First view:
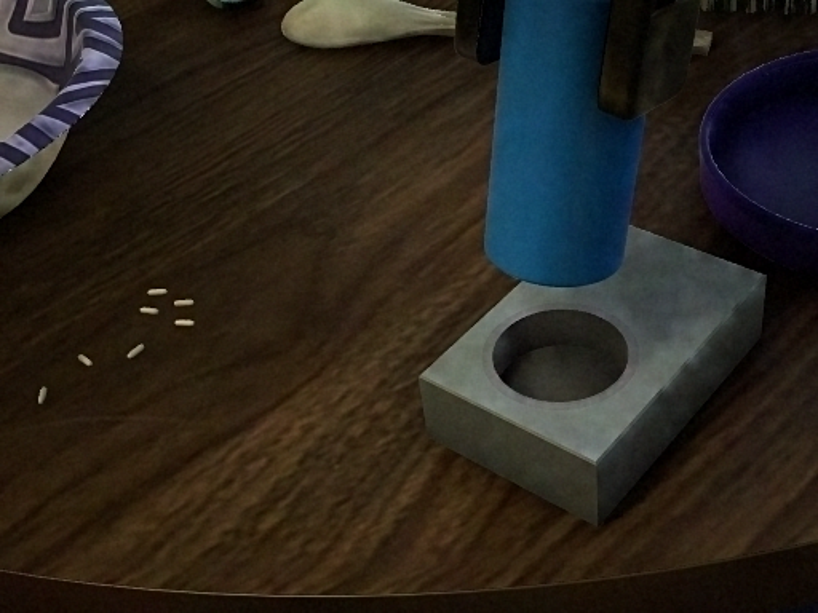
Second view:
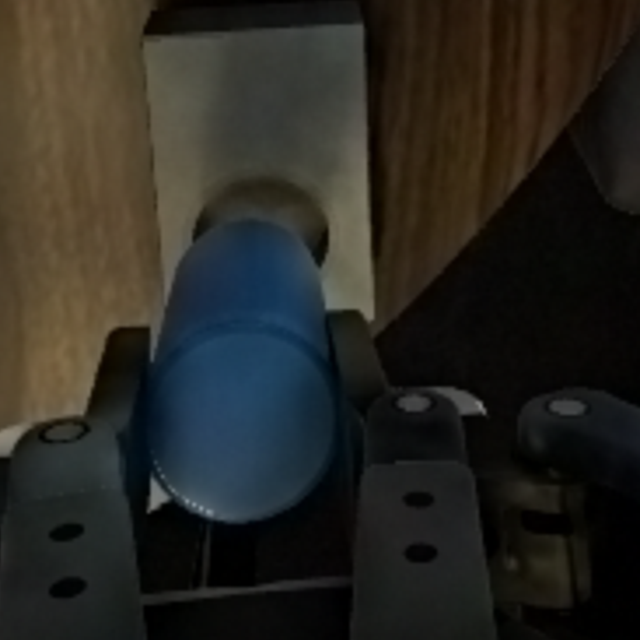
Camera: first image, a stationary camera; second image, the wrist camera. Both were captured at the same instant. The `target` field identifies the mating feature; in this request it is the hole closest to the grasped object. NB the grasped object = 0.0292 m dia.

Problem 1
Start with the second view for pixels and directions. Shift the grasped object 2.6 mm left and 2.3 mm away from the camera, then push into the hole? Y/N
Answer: No. That move goes the wrong way. Tilt the grasped object's back end 12° away from the camera, pivoting on its leading end. Shift the grasped object 2.6 mm right and 2.3 mm away from the camera. Then slide it straight in.
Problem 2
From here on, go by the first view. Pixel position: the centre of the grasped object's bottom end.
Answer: (553, 253)
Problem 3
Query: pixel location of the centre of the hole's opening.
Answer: (560, 353)
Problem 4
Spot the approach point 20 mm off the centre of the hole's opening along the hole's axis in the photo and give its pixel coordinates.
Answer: (556, 284)
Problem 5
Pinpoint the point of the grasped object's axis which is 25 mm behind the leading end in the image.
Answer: (566, 144)
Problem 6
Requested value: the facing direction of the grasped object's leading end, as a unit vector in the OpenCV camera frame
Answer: [-0.04, 0.85, 0.53]
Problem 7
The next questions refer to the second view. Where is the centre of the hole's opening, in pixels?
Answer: (261, 240)
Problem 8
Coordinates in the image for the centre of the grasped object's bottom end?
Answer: (246, 291)
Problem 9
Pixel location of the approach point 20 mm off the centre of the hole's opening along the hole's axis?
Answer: (260, 287)
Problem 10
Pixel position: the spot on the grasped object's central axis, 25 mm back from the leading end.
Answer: (245, 337)
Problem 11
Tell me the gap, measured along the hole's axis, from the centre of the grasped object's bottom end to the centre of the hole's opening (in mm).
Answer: 25.7
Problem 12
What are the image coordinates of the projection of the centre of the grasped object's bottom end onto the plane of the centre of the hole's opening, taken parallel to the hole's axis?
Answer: (249, 230)
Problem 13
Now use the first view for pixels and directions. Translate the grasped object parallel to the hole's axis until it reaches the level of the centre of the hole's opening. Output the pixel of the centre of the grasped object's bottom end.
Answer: (557, 343)
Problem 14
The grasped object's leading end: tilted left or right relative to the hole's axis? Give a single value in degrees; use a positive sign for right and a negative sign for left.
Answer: -9
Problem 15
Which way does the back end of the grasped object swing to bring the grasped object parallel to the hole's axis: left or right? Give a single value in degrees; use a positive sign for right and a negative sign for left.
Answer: -9
